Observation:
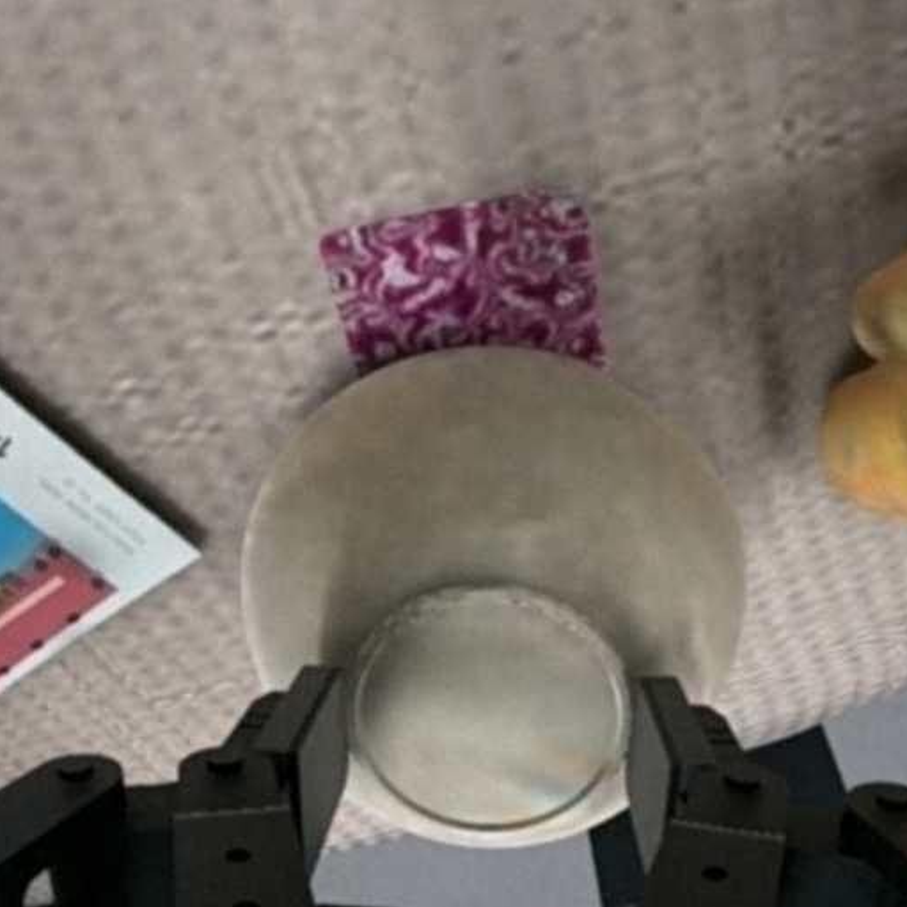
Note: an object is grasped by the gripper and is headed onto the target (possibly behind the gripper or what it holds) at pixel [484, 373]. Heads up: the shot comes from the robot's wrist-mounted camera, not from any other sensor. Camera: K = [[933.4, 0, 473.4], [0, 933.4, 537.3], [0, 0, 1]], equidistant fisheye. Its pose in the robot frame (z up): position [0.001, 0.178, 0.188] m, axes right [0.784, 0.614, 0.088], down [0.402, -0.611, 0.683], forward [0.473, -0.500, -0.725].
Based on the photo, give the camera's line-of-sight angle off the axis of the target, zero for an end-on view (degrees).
34°

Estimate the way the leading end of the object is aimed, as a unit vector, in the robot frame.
[0.37, -0.28, -0.89]

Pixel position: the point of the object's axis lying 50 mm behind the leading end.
[489, 697]

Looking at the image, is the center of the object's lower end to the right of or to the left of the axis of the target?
Left

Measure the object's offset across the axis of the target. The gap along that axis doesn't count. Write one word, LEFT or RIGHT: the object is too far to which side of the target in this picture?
LEFT

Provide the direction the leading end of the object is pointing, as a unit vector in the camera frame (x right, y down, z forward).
[0.04, -0.29, 0.96]

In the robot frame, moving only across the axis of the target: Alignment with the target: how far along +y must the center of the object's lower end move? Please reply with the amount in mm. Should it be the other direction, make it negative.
26.9

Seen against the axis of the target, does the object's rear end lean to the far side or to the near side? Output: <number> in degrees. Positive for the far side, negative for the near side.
-27

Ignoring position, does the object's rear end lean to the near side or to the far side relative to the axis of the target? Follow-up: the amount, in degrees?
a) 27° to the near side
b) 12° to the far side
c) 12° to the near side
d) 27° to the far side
a

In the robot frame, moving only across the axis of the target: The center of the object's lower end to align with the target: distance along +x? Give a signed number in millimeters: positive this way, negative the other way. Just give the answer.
-18.9

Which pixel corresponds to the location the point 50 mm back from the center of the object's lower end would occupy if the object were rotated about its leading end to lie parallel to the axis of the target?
[520, 788]

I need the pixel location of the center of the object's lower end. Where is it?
[494, 599]

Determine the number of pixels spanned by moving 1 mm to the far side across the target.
3.5

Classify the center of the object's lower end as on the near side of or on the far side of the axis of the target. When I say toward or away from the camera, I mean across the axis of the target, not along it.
Far side

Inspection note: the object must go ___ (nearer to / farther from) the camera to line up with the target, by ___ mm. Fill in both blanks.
Nearer to, 32.4 mm

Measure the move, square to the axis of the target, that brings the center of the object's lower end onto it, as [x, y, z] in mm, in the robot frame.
[-18.9, 26.9, 0.0]

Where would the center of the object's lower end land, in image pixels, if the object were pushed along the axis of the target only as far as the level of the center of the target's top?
[477, 479]

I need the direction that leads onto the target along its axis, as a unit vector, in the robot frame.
[0.00, 0.00, -1.00]
